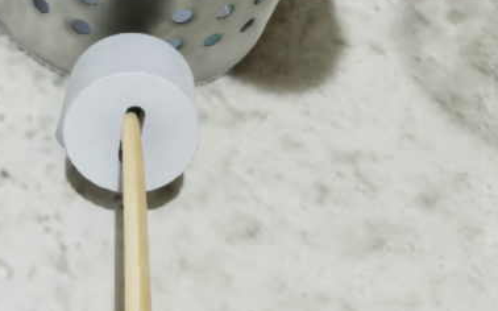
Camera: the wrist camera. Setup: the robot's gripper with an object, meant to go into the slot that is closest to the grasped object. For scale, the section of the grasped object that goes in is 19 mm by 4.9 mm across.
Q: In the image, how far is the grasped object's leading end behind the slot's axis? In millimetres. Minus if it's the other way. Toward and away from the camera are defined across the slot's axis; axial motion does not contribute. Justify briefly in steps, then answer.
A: Leading end at (132, 133), slot at (131, 135)
Gap along the axis ≈ 2.9 mm
Pushed straight in, it lands at (132, 128)
Its miss has a component of 7.6 px toward the viewer
Scale that way ≈ 2.99 px/mm
Offset = 7.6 / 2.99 = 2.5 mm
Final answer: -2.5

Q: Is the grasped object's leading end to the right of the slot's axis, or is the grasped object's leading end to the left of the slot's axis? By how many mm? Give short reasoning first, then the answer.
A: Leading end at (132, 133), slot at (131, 135)
Gap along the axis ≈ 2.9 mm
Pushed straight in, it lands at (132, 128)
Its miss has a component of 1.7 px to the right
Scale that way ≈ 3.39 px/mm
Offset = 1.7 / 3.39 = 0.5 mm
Final answer: Right, 0.5 mm

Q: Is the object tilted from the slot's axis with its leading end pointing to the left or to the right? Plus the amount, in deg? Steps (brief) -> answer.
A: Leading end at (132, 133)
50 mm back along its center line: (132, 231)
If it were straight, that would be at (133, 230)
The difference has a component of 0.9 px to the left
At about 4.04 px/mm, that's 0.9 / 4.04 = 0.2 mm
Its rear end leans asin(0.2 / 50) = 0° that way
Final answer: 0°

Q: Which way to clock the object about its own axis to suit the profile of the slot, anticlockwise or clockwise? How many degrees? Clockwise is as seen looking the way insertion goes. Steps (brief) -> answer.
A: Across its leading end, its midline runs from (125, 134) to (140, 132)
Matched to the slot, that would run from (125, 132) to (140, 134)
So it's rolled about 16° anticlockwise
Final answer: Clockwise, 16°
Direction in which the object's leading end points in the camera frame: [0.02, -0.58, 0.82]
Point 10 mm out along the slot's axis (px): (131, 152)
